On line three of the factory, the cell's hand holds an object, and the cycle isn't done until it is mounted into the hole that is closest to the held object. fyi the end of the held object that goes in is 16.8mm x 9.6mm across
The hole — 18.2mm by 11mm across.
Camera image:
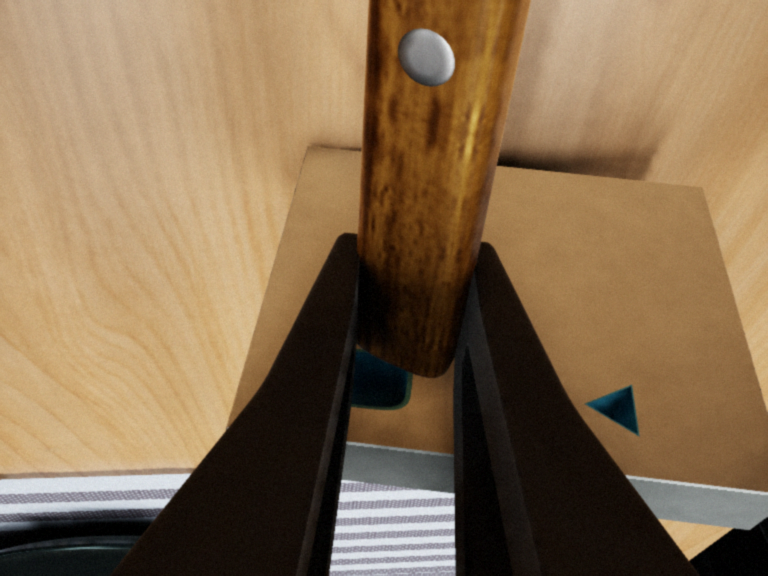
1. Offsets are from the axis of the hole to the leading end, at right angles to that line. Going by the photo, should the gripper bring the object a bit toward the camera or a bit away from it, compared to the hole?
A bit away from the camera, 0.8 mm.
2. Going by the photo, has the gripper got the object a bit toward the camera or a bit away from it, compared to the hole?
A bit toward the camera, 0.8 mm.
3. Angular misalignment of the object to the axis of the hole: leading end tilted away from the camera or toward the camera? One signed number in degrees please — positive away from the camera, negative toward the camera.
0
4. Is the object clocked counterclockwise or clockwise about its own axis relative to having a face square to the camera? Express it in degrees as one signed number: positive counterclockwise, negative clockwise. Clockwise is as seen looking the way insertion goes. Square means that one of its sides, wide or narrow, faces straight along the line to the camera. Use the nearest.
-19
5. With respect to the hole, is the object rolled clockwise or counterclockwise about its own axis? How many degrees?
clockwise, 20 degrees
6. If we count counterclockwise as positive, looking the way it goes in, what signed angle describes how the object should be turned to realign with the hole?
20°
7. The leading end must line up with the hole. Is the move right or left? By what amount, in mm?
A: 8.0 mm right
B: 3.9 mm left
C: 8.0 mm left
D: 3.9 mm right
C
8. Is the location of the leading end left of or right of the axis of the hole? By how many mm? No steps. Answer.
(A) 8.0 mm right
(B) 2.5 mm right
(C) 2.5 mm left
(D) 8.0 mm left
A
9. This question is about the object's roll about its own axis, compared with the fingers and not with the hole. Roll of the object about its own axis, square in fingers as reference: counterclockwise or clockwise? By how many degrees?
clockwise, 24 degrees
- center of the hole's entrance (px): (356, 377)
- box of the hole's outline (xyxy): [304, 349, 407, 407]
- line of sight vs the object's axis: 34 degrees
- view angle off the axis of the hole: 31 degrees
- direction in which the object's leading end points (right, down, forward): [-0.05, 0.63, 0.77]
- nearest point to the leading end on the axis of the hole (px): (357, 343)
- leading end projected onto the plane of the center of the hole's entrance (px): (400, 384)
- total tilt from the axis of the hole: 0 degrees
